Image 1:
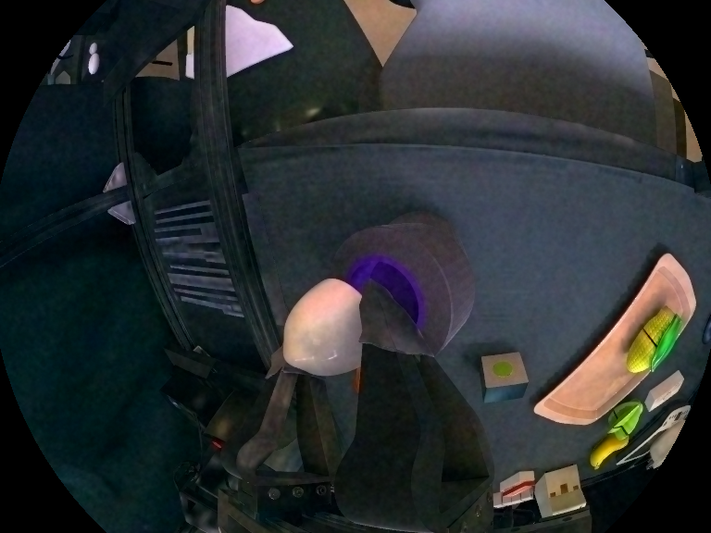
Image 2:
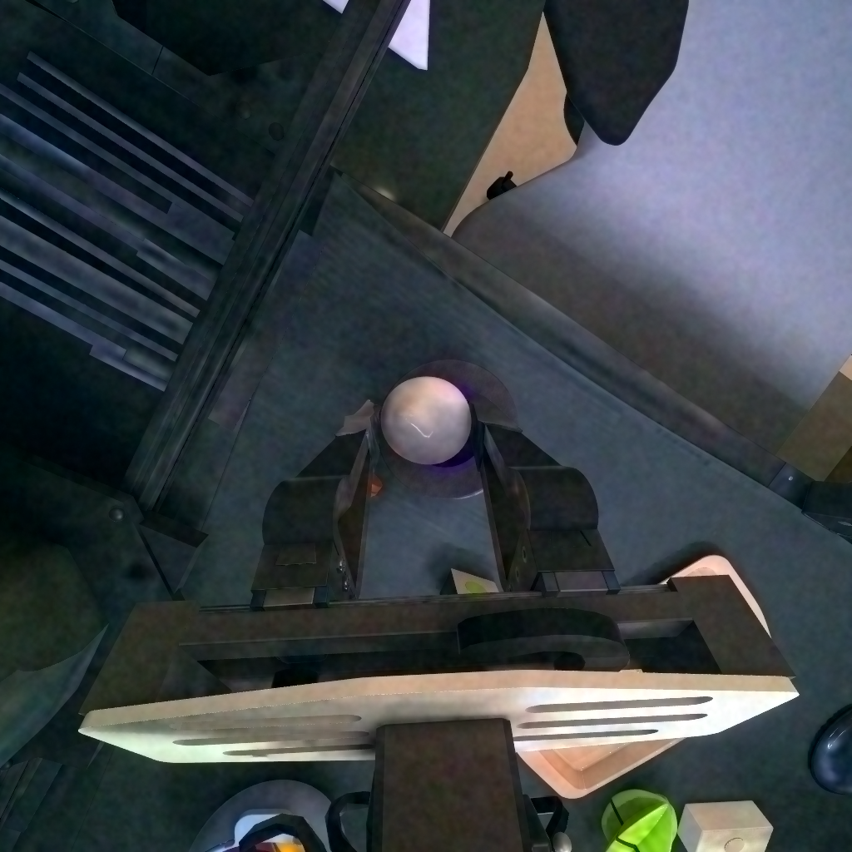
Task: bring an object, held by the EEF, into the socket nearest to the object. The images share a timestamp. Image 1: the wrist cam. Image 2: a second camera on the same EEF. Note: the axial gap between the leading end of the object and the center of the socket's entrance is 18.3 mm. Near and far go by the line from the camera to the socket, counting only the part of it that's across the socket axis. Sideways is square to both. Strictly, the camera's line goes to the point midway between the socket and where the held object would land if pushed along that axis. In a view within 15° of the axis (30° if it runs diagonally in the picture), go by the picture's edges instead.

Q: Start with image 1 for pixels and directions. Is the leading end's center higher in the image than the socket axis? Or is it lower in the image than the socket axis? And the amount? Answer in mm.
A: Lower, 0.1 mm
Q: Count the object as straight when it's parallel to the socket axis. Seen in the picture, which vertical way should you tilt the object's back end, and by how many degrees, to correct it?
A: Up, 6°
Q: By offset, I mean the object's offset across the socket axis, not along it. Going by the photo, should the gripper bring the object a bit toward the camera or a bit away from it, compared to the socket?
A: A bit toward the camera, 4.6 mm.
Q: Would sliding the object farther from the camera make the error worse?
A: Yes
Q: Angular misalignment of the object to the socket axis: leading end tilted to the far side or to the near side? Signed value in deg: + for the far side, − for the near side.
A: -8
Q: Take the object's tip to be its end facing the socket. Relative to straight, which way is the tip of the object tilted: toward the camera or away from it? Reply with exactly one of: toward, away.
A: toward
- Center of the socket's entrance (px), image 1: [380, 303]
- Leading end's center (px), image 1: [347, 319]
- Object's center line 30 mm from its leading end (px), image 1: [289, 356]
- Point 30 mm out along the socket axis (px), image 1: [333, 326]
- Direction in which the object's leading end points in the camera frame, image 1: [0.69, -0.34, 0.64]
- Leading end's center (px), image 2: [429, 420]
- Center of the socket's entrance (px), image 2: [445, 426]
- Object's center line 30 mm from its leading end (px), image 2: [405, 415]
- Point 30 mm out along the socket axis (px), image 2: [435, 413]
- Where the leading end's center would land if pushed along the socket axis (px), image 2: [436, 427]
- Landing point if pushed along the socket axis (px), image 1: [373, 307]
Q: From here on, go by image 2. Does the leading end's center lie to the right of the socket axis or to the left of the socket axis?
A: Left
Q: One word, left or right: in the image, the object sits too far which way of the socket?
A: left
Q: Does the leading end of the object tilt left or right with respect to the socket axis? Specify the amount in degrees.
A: Right, 8°
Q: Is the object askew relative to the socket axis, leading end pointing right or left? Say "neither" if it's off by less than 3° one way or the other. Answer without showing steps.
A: Right
